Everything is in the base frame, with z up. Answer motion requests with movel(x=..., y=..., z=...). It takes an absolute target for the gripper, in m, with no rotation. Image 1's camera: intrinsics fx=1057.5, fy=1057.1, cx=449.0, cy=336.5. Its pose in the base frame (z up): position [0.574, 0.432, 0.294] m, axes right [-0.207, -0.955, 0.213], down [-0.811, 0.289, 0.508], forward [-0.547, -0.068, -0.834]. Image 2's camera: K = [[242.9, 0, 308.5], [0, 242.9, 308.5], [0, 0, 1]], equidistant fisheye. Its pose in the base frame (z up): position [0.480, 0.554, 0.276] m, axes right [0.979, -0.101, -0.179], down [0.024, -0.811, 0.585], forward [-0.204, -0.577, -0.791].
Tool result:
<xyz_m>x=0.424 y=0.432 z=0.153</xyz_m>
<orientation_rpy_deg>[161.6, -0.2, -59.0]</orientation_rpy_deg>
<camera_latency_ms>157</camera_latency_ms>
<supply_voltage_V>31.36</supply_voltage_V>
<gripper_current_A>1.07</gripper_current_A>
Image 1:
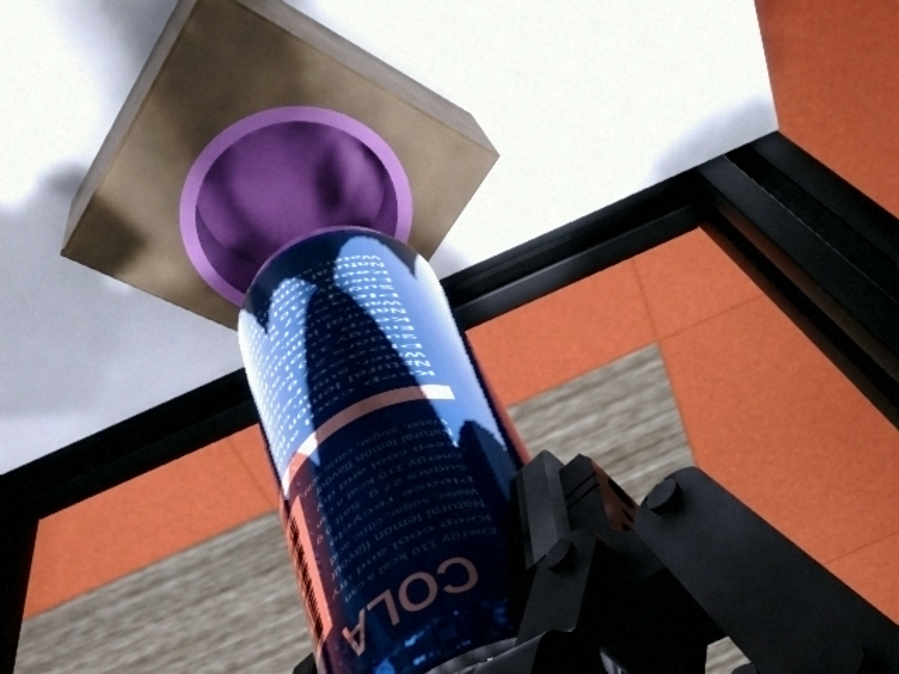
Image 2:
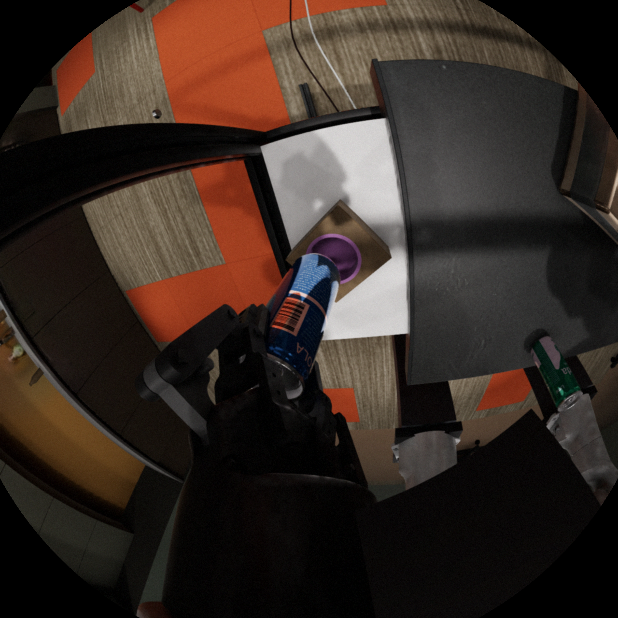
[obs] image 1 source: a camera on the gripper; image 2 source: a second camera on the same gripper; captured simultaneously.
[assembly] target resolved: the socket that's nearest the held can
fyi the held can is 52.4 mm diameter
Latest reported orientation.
[161.6, -0.2, -59.0]

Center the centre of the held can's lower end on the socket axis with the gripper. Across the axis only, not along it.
movel(x=0.439, y=0.435, z=0.153)

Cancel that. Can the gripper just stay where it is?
movel(x=0.424, y=0.432, z=0.153)
